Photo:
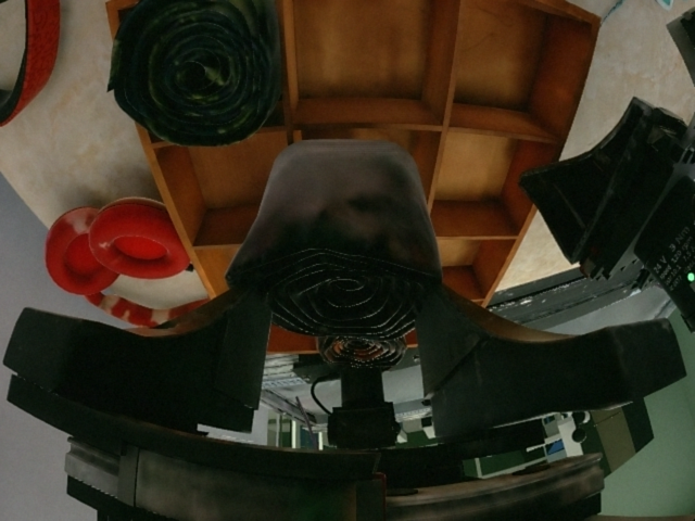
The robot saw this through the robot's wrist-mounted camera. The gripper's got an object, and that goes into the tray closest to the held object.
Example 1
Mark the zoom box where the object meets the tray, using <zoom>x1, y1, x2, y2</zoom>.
<zoom>190, 0, 580, 390</zoom>
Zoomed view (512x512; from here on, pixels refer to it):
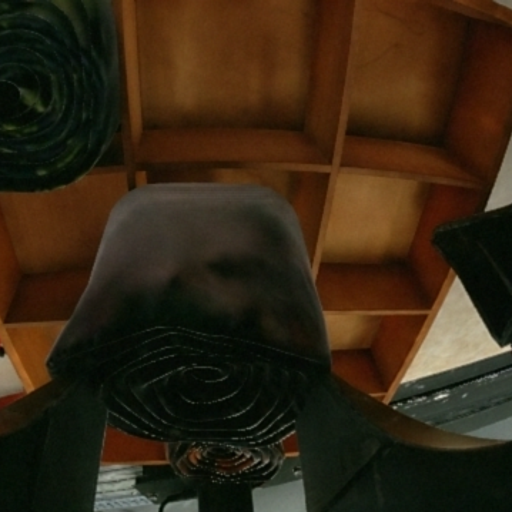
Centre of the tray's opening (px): (231, 249)
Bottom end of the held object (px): (202, 261)
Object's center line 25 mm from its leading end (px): (201, 304)
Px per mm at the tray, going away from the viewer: 1.8
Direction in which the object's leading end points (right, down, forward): [0.01, -0.80, 0.59]
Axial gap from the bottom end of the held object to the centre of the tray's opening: 9.9 mm
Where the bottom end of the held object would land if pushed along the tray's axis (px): (200, 248)

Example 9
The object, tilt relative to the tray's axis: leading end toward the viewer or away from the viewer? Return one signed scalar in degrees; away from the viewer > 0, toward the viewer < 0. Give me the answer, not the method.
-5

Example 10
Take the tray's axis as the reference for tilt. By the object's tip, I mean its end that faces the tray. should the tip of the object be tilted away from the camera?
yes

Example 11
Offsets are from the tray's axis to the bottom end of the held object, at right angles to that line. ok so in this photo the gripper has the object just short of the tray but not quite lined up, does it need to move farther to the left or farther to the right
farther to the right

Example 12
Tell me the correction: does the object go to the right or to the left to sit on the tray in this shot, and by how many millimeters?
To the right, 13.8 millimeters

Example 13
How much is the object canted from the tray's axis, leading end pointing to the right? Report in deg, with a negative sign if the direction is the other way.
5

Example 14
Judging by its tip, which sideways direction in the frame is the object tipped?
Right

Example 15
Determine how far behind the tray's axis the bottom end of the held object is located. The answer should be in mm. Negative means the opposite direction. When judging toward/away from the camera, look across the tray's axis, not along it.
-3.0
